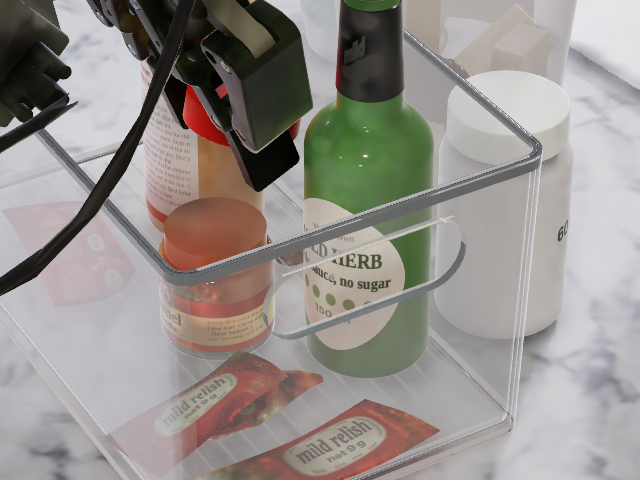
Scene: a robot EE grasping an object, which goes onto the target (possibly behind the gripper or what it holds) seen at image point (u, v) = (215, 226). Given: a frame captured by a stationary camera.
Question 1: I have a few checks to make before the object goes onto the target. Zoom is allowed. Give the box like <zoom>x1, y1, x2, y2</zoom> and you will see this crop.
<zoom>130, 50, 430, 350</zoom>
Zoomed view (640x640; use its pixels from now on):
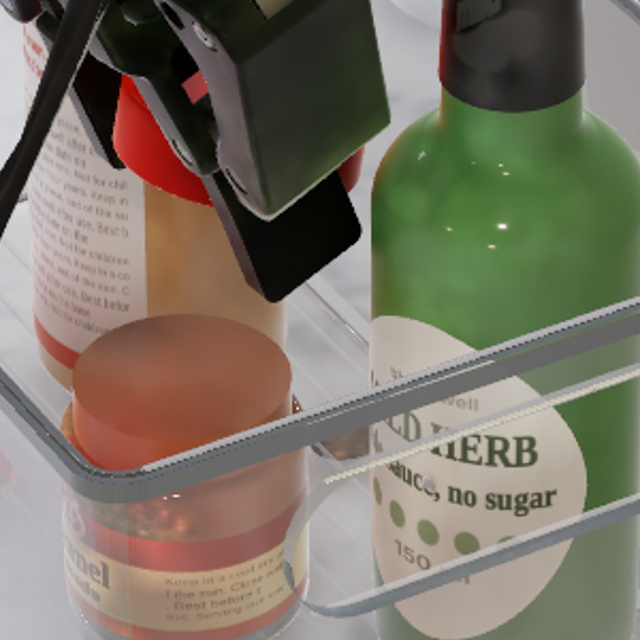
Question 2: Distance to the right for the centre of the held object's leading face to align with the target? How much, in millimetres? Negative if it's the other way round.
-11
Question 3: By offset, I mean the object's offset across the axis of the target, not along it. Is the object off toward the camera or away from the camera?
away from the camera
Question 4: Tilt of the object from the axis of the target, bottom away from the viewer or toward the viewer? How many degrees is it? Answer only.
Toward, 6°
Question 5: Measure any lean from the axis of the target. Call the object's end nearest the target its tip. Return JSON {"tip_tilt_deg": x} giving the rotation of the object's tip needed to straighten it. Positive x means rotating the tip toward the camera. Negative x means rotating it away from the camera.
{"tip_tilt_deg": -6}
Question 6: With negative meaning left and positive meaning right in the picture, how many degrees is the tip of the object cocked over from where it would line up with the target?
-9°
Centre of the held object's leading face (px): x=236, y=154
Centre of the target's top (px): x=181, y=376
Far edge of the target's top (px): x=180, y=313
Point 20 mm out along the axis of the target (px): x=179, y=284
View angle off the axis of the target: 55°
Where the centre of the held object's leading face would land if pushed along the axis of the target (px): x=240, y=338
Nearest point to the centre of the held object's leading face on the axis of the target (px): x=176, y=191
